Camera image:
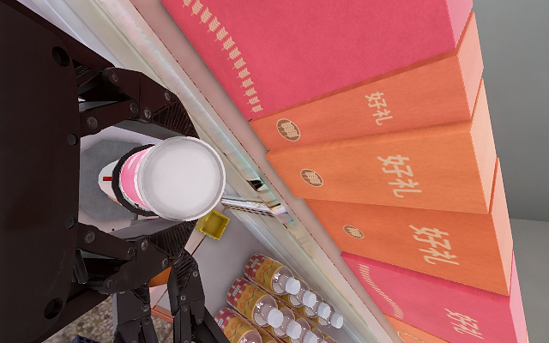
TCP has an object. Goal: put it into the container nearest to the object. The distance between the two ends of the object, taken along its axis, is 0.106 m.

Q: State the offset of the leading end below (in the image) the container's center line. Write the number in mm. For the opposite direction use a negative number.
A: -3
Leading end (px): x=153, y=177
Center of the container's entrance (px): x=155, y=180
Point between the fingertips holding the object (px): x=186, y=178
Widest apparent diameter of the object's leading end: 63 px
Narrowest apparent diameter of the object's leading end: 57 px
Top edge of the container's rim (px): x=156, y=149
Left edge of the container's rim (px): x=119, y=180
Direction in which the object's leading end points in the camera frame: [-0.63, 0.02, 0.77]

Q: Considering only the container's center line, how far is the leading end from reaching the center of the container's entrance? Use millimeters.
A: Hard to tell when looking along the axis: roughly 0 to 5 mm. A side view would settle it.
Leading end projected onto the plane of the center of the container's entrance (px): x=152, y=177
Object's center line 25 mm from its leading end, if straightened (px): x=159, y=177
